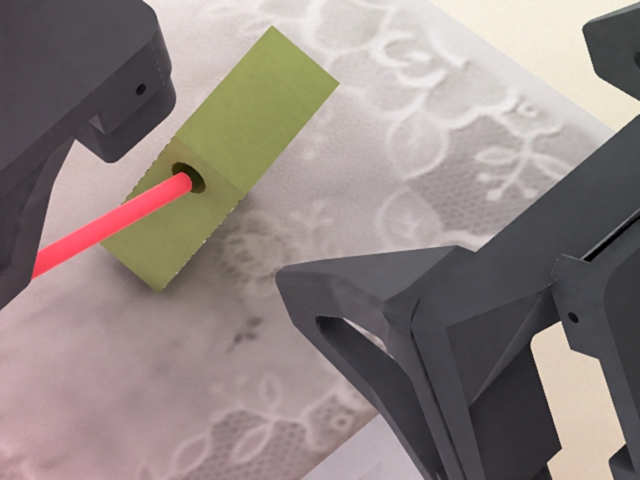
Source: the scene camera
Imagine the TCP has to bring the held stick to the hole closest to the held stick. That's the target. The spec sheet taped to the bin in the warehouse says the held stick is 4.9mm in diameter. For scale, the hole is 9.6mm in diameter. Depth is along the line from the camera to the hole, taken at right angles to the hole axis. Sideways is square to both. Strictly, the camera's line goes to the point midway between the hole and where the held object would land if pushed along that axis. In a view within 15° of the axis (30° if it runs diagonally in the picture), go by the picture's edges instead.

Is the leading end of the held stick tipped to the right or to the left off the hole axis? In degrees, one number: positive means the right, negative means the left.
16
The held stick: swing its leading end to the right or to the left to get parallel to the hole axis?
Left
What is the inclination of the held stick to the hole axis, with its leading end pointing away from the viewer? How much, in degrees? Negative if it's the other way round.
4
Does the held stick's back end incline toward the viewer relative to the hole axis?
Yes
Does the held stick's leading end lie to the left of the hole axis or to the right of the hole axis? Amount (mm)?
0.1 mm right
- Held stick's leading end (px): [186, 181]
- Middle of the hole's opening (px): [188, 177]
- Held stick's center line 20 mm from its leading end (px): [121, 217]
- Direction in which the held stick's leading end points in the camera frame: [0.69, -0.42, 0.58]
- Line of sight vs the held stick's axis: 56 degrees
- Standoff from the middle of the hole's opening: 1.3 mm
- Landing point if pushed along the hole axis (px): [189, 177]
